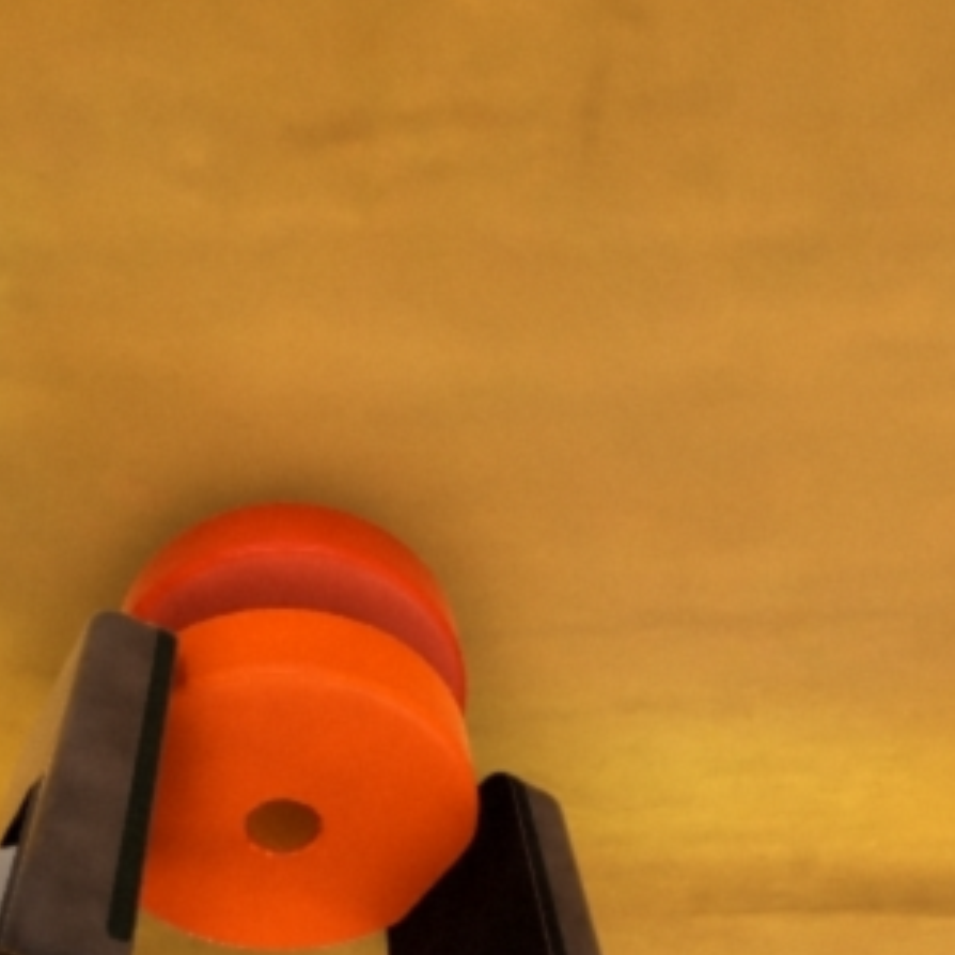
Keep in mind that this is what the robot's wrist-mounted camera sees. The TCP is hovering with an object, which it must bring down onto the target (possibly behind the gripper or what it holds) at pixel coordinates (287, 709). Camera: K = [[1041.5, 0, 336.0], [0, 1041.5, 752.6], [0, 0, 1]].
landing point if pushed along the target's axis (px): (283, 734)
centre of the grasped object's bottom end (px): (282, 760)
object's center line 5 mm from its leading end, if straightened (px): (282, 792)
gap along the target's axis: 4.3 mm
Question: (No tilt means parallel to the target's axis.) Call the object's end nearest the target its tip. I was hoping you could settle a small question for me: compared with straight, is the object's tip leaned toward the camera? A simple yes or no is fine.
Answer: Yes
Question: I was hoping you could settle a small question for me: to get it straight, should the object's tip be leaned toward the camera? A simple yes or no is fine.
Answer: No
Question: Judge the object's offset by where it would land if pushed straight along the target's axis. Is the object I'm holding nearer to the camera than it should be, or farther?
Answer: It's farther than it should be.
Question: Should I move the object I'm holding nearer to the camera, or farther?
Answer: I should move it nearer.
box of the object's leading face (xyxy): [96, 604, 465, 884]
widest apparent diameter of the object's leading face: 370 px
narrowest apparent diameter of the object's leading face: 279 px
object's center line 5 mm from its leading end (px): (282, 794)
